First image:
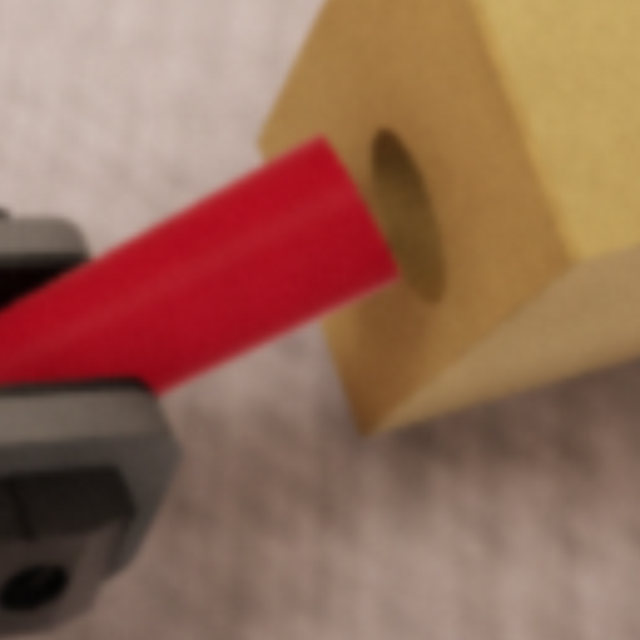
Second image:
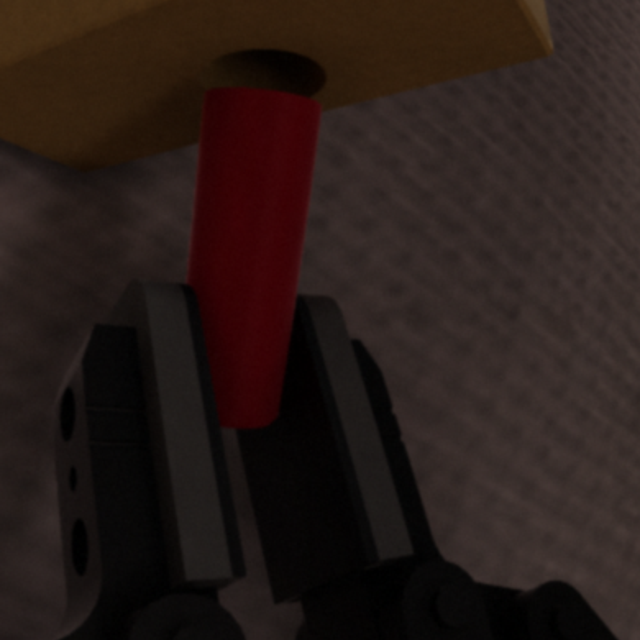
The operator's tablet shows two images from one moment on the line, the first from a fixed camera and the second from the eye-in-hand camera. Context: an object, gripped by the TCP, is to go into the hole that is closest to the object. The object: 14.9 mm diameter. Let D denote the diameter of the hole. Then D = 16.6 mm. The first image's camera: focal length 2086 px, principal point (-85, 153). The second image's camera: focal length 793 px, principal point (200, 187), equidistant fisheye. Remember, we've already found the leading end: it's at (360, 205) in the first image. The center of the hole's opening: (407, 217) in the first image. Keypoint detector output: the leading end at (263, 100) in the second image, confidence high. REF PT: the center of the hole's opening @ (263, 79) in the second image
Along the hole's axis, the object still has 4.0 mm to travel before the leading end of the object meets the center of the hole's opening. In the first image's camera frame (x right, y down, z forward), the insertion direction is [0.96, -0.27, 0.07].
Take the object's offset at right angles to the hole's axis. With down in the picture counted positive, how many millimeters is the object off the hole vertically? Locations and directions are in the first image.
-2.2 mm

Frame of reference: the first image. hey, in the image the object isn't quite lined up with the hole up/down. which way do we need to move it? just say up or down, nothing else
down

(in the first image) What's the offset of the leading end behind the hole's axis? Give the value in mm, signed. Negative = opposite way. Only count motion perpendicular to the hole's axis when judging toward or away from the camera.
-0.8

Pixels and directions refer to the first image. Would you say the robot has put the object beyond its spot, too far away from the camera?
No

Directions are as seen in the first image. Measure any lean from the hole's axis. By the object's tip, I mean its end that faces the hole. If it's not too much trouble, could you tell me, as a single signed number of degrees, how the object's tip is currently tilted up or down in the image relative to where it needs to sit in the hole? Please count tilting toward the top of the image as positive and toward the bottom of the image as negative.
+12°

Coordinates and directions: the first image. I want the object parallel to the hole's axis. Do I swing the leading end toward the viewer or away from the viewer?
Away

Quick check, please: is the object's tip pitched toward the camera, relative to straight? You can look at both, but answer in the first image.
Yes
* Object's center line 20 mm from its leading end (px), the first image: (163, 308)
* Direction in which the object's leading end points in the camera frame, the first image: [0.87, -0.47, -0.12]
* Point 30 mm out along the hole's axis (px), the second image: (262, 307)
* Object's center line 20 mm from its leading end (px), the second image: (244, 257)
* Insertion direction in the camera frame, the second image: [0.03, -0.95, 0.32]
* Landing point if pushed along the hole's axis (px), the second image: (262, 71)
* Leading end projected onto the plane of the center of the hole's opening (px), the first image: (402, 193)
